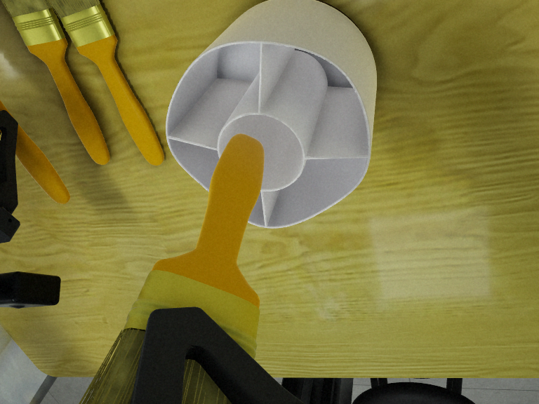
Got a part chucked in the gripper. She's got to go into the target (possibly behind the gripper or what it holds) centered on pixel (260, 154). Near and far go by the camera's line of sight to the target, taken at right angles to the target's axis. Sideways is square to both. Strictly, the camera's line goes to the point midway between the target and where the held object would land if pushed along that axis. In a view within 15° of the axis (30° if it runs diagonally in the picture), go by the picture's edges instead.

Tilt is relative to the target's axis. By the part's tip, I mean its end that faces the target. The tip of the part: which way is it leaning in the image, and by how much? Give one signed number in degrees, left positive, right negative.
5°
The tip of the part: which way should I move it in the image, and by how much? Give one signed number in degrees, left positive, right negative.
-5°
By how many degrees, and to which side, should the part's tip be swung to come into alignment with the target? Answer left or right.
5 degrees, right
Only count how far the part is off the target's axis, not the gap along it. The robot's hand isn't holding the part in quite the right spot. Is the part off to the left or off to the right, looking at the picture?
It's off to the left.
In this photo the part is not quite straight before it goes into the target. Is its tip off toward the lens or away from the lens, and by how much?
Away from the lens, 6°
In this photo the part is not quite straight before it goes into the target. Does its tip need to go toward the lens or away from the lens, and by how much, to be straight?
Toward the lens, 6°
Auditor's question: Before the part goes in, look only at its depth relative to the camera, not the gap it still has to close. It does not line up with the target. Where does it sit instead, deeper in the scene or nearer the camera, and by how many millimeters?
Nearer the camera, 15.5 mm
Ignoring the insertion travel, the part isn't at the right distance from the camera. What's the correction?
Move it farther from the camera.
